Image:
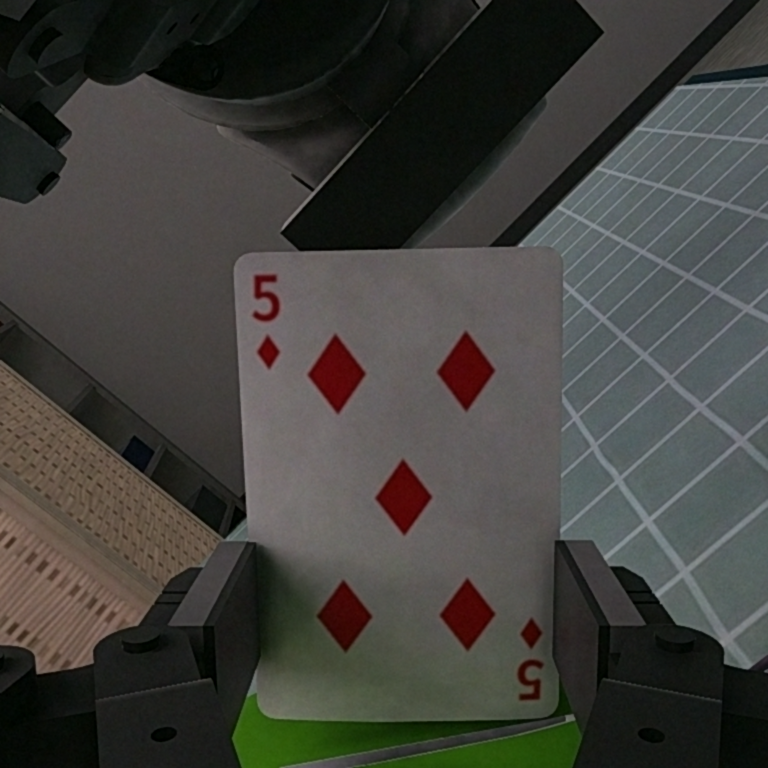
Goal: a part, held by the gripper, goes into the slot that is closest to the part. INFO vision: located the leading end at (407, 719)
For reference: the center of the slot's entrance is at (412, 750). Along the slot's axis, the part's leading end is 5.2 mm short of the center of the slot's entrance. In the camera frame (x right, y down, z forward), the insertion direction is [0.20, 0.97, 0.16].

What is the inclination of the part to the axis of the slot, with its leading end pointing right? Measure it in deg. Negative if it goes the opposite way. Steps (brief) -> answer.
Leading end at (407, 719)
50 mm back along its center line: (402, 455)
If it were straight, that would be at (349, 460)
The difference has a component of 52.4 px right
At about 5.75 px/mm, that's 52.4 / 5.75 = 9.1 mm
Its back end leans asin(9.1 / 50) = 10° that way, so its leading end points left
So: -10
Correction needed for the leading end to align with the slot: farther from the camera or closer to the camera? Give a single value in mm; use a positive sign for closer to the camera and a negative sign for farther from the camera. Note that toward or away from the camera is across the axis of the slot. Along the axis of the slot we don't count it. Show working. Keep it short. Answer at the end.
Leading end at (407, 719), slot at (412, 750)
Gap along the axis ≈ 5.2 mm
Pushed straight in, it lands at (412, 744)
Its miss has a component of 5.1 px farther from the camera
Scale that way ≈ 3.17 px/mm
Offset = 5.1 / 3.17 = 1.6 mm
So: 1.6
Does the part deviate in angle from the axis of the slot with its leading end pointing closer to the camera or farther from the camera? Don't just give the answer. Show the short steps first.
If it were straight, the part would be seen about 59° from end-on
It's seen about 58° from end-on
Its back end leans 59 - 58 = 1° closer to the camera, so its leading end points farther from the camera
So: Farther
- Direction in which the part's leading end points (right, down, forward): [0.02, 0.99, 0.17]
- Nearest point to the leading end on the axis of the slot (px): (406, 724)
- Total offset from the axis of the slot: 1.6 mm
